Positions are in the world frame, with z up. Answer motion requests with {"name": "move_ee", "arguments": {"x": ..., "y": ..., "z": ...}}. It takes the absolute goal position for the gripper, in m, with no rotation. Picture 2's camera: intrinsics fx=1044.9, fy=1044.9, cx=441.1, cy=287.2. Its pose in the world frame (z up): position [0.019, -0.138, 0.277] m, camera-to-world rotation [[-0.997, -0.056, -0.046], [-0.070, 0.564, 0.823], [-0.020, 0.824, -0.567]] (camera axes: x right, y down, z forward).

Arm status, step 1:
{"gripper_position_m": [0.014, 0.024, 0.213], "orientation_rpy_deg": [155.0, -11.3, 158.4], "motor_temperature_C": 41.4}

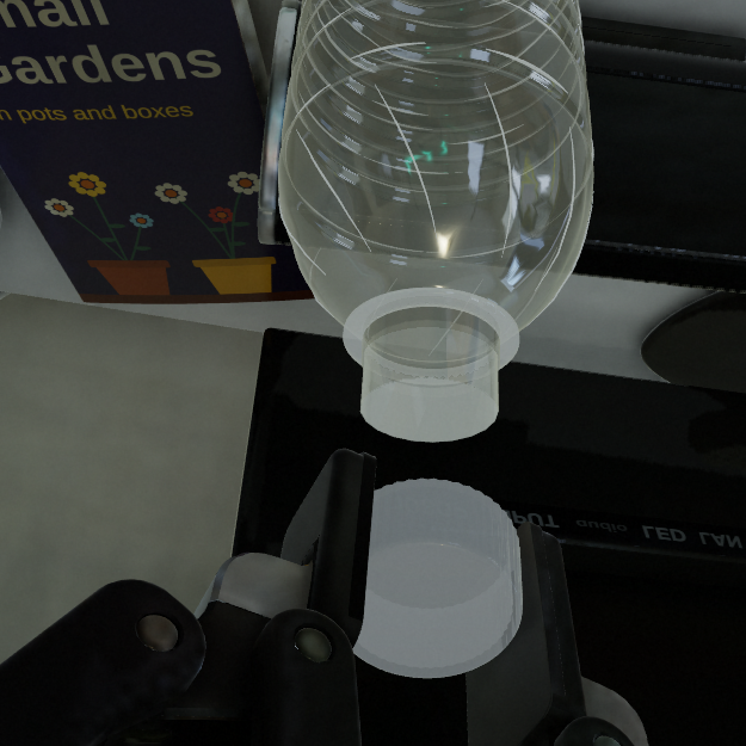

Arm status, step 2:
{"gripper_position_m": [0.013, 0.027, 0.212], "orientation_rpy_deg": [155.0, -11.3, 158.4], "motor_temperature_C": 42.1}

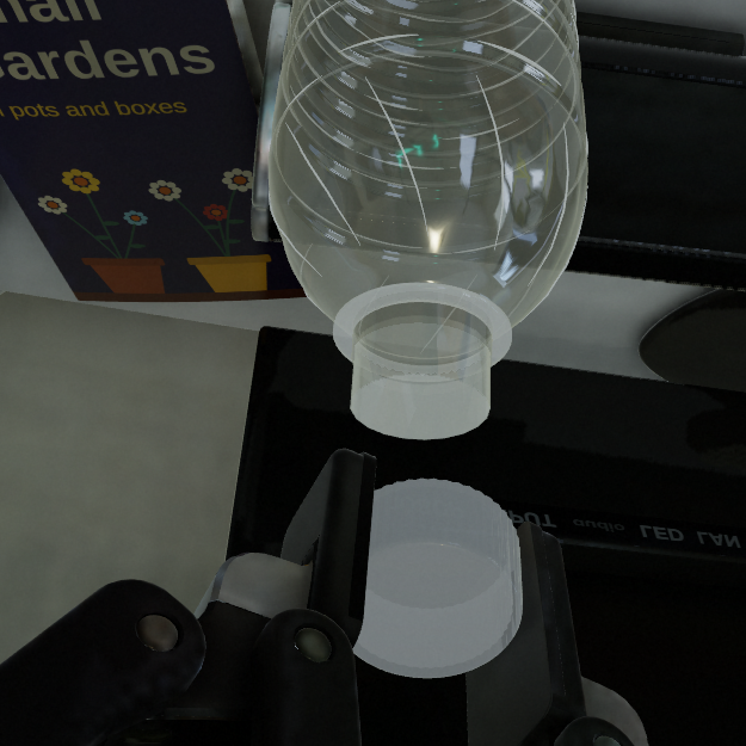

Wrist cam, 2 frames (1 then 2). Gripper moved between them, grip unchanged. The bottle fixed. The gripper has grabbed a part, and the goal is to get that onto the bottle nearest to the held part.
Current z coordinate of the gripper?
0.212 m

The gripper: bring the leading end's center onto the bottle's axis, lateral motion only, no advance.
{"name": "move_ee", "arguments": {"x": 0.015, "y": 0.026, "z": 0.212}}
